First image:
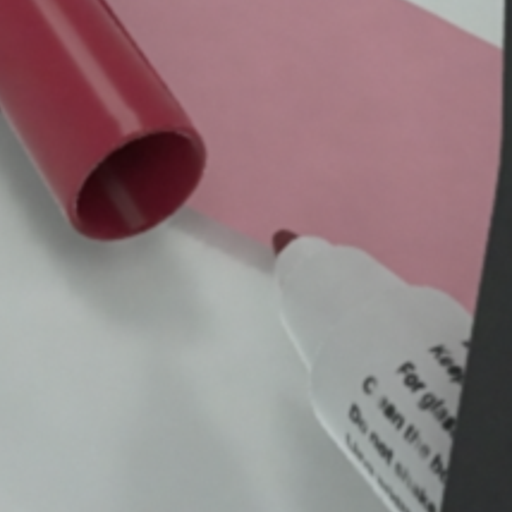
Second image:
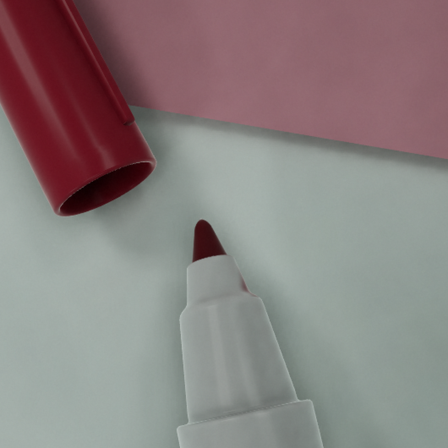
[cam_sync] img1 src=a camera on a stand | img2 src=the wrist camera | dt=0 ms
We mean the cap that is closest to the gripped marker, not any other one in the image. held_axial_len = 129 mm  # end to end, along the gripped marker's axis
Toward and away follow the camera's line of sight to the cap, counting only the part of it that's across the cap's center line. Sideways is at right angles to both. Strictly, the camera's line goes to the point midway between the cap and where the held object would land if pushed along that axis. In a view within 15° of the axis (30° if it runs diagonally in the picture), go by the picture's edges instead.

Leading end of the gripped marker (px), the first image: (276, 233)
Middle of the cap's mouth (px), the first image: (139, 185)
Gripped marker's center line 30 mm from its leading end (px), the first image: (415, 392)
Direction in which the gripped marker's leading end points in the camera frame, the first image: [-0.36, -0.41, 0.84]
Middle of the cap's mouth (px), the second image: (107, 189)
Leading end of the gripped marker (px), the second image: (200, 217)
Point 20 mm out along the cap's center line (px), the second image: (175, 319)
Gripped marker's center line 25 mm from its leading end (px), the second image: (243, 412)
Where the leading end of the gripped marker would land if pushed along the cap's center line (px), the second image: (164, 148)
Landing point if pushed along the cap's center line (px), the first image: (227, 166)
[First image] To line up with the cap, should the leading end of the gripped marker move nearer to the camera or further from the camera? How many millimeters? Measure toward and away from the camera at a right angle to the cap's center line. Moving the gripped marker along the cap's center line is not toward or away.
Nearer, 6.0 mm
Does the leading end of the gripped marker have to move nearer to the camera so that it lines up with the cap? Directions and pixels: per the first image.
Yes
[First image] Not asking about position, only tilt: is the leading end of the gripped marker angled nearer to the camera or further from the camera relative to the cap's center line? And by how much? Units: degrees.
Further, 19°
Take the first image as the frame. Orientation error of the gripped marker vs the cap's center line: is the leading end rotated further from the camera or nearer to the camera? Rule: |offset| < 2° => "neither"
Further
